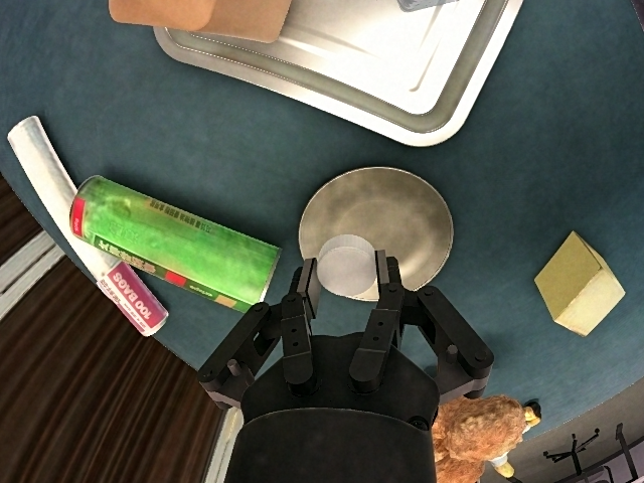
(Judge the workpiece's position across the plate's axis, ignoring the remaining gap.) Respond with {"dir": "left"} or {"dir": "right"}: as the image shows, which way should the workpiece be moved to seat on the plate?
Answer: {"dir": "right"}
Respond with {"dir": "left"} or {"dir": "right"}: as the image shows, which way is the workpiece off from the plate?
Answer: {"dir": "left"}
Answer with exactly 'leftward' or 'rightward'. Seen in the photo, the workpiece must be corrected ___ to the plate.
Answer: rightward
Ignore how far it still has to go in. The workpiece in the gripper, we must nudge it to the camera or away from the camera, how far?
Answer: Away from the camera, 18.6 mm.
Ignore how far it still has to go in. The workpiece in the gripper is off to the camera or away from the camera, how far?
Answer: To the camera, 18.6 mm.
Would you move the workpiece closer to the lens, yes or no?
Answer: No
